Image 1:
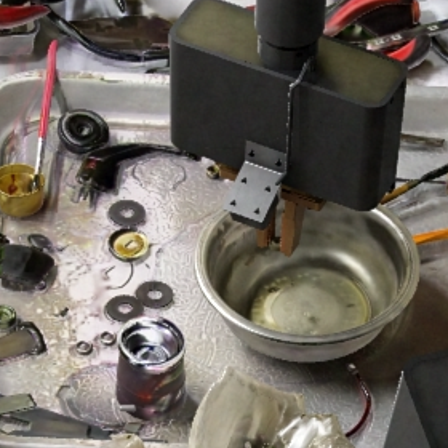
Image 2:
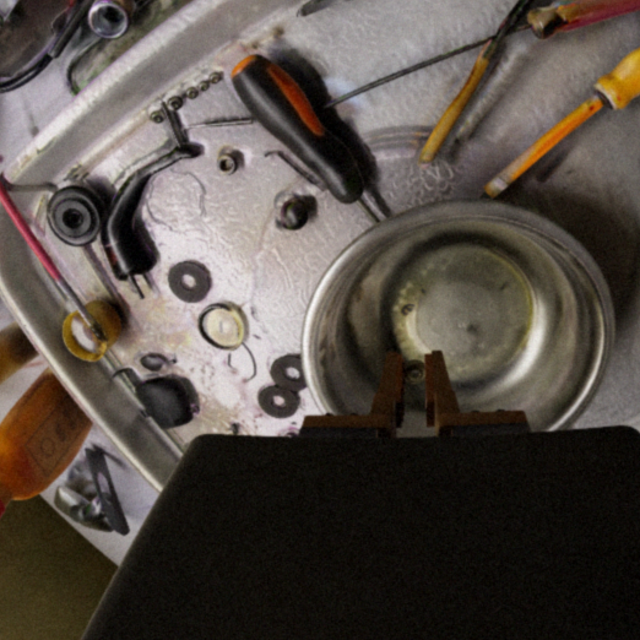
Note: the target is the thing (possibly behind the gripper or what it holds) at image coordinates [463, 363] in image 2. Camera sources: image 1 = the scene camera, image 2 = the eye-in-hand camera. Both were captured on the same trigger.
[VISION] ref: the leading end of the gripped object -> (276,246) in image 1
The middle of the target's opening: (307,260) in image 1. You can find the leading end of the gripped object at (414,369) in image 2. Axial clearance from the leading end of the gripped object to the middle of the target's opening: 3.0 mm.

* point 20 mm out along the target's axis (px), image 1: (308,237)
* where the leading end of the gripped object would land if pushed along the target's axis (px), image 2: (414,365)
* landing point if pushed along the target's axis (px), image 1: (276,249)
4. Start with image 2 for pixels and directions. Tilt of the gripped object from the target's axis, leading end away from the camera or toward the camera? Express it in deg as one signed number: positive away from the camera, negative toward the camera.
+1
